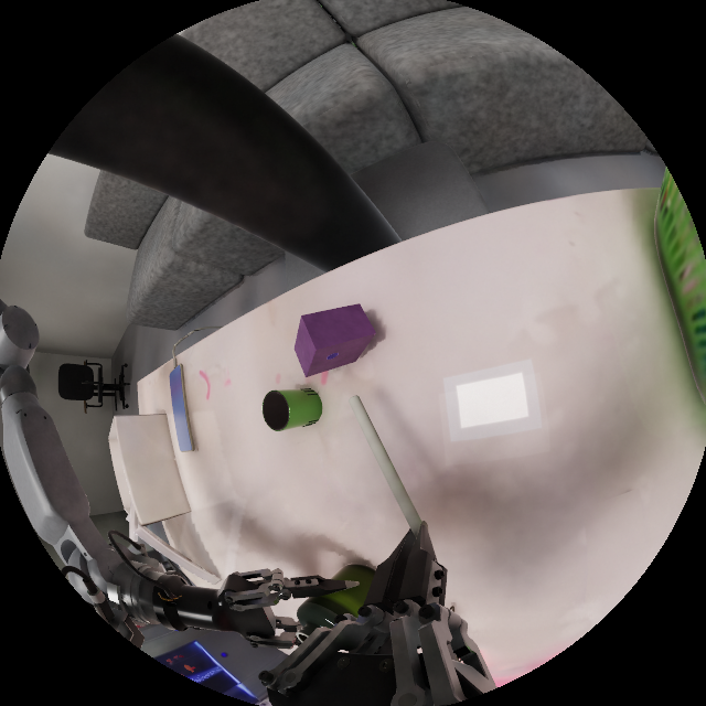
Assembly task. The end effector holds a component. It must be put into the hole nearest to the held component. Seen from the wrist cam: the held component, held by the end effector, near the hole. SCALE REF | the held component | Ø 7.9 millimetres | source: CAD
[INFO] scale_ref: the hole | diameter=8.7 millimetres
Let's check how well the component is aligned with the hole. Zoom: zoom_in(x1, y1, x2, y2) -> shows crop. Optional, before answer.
zoom_in(270, 320, 400, 450)
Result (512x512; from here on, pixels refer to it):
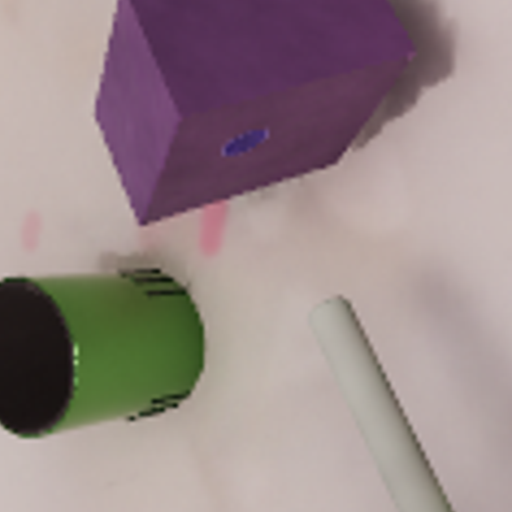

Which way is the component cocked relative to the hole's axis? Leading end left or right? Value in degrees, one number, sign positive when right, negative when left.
0

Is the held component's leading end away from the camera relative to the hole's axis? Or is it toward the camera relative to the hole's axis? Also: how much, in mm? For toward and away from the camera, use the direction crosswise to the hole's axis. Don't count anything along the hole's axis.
Can't tell exactly from this view: probably between 4.0 mm toward and 6.0 mm away. A closer look or another angle would help.

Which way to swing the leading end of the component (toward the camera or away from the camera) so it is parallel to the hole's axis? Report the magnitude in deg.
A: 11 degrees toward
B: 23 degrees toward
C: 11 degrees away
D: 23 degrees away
A

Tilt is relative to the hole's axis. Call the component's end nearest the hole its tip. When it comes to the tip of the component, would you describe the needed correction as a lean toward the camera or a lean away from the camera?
Toward
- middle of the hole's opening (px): (245, 142)
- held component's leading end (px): (326, 307)
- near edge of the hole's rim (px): (241, 134)
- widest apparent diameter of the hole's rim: 48 px
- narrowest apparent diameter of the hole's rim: 16 px
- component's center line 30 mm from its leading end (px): (401, 462)
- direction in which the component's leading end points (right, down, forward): [-0.40, -0.77, 0.49]
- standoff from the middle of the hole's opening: 34.2 mm
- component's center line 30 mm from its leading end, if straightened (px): (403, 465)
